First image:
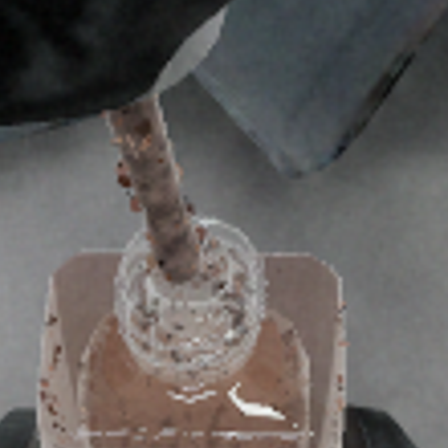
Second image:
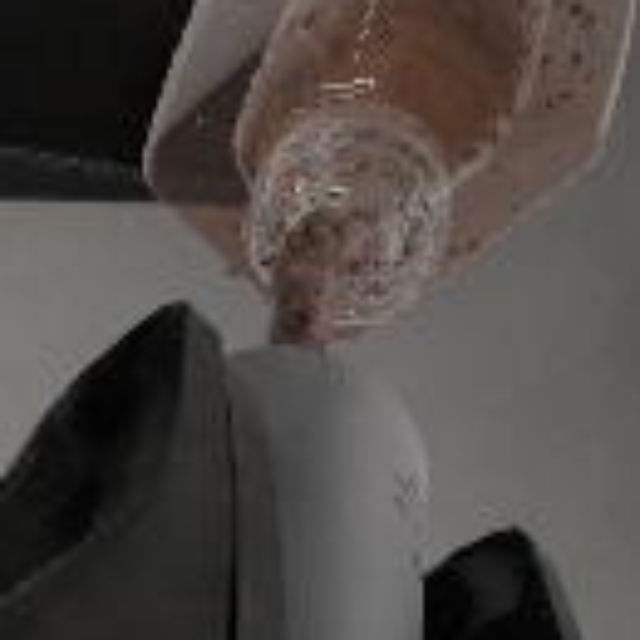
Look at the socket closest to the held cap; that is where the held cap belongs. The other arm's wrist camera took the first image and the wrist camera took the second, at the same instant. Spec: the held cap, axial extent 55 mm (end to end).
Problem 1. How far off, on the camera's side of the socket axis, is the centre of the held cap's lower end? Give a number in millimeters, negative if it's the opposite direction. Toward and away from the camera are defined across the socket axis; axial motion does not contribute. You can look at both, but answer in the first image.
2.3
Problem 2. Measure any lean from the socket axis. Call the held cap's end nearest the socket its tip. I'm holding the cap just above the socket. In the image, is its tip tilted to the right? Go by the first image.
Yes
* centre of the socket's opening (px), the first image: x=188, y=266
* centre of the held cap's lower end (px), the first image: x=179, y=269
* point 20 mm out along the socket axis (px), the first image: x=185, y=79
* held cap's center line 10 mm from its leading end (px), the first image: x=151, y=182
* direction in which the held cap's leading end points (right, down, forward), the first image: [0.17, 0.45, 0.88]
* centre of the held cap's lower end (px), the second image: x=309, y=249
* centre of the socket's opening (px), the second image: x=338, y=254
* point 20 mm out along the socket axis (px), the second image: x=280, y=458
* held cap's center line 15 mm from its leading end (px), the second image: x=297, y=373
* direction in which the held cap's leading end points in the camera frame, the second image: [0.10, -0.44, 0.89]
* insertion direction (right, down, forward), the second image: [0.21, -0.54, 0.81]
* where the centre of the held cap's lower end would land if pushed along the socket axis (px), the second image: x=317, y=223
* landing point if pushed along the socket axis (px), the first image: x=179, y=291
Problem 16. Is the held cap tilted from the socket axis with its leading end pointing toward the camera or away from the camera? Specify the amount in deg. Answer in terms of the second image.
away, 9 degrees
